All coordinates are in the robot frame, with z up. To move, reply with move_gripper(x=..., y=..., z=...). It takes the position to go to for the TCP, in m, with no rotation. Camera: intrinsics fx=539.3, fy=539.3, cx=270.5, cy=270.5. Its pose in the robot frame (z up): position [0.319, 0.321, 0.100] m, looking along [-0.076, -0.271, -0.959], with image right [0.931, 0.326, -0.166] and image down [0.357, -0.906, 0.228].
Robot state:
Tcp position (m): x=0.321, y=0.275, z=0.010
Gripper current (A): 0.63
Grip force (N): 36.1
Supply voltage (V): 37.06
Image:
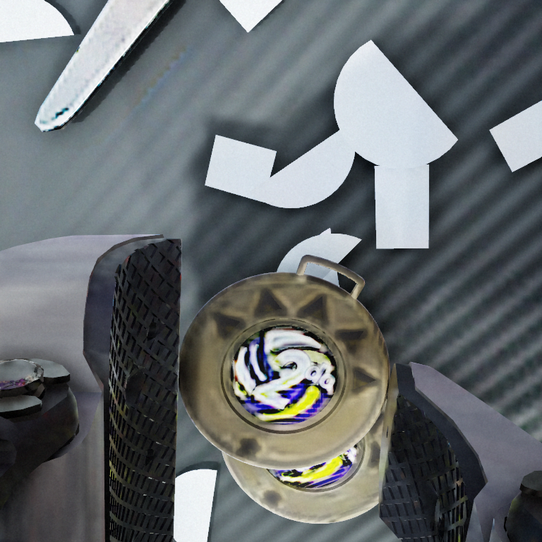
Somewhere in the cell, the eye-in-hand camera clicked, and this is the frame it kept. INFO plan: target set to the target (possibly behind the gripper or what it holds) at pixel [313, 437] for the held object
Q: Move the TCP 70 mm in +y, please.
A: move_gripper(x=0.321, y=0.345, z=0.010)

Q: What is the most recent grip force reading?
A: 36.1 N

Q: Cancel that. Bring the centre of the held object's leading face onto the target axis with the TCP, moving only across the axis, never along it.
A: move_gripper(x=0.331, y=0.259, z=0.010)
